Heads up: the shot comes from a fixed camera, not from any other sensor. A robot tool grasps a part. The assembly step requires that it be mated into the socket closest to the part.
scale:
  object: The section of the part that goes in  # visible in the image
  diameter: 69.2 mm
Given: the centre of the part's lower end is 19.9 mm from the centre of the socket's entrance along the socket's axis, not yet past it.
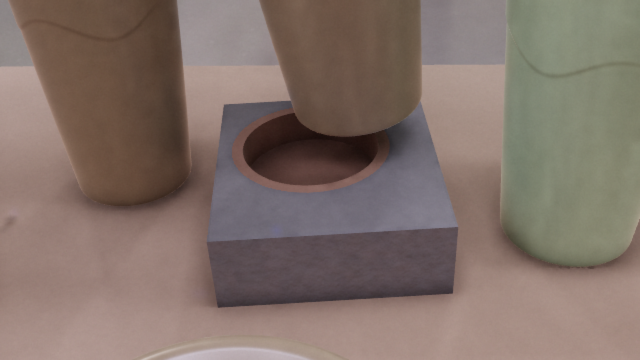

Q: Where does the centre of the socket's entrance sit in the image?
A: [310, 145]
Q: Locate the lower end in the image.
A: [357, 100]
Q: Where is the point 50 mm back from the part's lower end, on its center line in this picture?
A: [343, 12]
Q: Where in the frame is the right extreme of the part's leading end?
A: [421, 91]
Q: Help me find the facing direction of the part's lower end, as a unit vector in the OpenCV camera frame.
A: [0.17, 0.78, 0.61]
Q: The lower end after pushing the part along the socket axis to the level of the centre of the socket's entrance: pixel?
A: [358, 133]
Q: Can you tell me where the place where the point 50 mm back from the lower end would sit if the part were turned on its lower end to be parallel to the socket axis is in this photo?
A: [356, 9]
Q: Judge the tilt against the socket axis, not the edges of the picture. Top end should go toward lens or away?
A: away
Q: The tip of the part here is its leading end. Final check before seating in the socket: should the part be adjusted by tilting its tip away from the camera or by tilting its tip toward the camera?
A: It should be adjusted by tilting its tip 2° toward the camera.
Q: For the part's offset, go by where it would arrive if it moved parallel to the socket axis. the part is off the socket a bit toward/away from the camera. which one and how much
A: away, 10.0 mm
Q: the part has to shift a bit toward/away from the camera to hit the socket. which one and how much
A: toward, 10.0 mm
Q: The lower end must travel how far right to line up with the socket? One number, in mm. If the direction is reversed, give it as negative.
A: -25.5
